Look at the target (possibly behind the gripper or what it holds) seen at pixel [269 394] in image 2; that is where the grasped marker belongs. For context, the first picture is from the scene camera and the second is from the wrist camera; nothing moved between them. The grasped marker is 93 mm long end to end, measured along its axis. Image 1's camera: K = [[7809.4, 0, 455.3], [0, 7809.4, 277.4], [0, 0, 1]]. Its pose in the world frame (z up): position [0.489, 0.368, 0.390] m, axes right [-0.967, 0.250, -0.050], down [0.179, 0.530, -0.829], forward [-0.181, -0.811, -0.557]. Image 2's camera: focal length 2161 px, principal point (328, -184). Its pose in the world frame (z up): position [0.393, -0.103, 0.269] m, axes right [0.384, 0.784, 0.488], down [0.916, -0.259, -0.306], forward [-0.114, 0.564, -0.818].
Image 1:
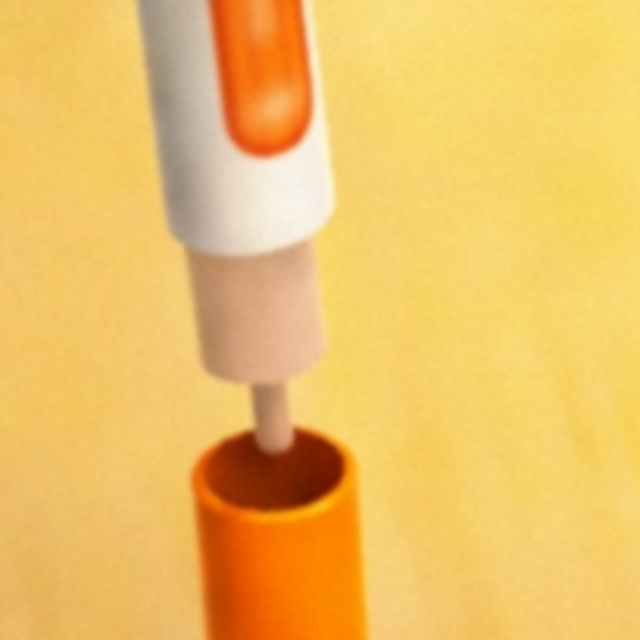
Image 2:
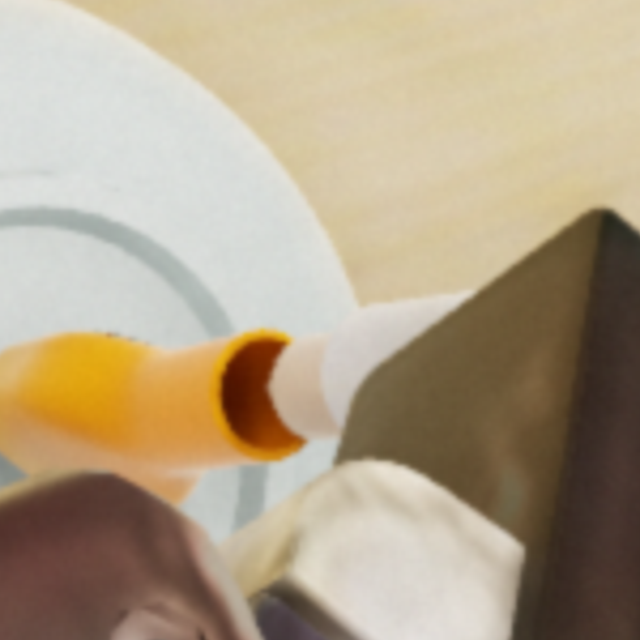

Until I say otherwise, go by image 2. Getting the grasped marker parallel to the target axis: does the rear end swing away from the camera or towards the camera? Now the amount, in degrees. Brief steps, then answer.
If it were straight, the grasped marker would be seen about 28° from end-on
It's seen about 26° from end-on
Its rear end leans 28 - 26 = 2° towards the camera, so its leading end points away from the camera
Final answer: 2° away

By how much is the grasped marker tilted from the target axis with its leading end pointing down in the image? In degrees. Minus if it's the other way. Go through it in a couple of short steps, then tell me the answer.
Leading end at (275, 389)
10 mm back along its center line: (333, 386)
If it were straight, that would be at (337, 377)
The difference has a component of 7.6 px down in the image
At about 13.62 px/mm, that's 7.6 / 13.62 = 0.6 mm
Its rear end leans asin(0.6 / 10) = 3° that way, so its leading end points up in the image
Final answer: -3
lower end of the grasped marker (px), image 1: (277, 451)
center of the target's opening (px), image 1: (274, 470)
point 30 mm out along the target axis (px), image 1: (242, 61)
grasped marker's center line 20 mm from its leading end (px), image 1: (238, 174)
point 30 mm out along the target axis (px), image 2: (471, 356)
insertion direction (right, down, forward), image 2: [-0.49, 0.31, 0.82]
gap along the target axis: 1.4 mm
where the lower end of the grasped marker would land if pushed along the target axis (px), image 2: (267, 390)
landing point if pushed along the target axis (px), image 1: (278, 469)
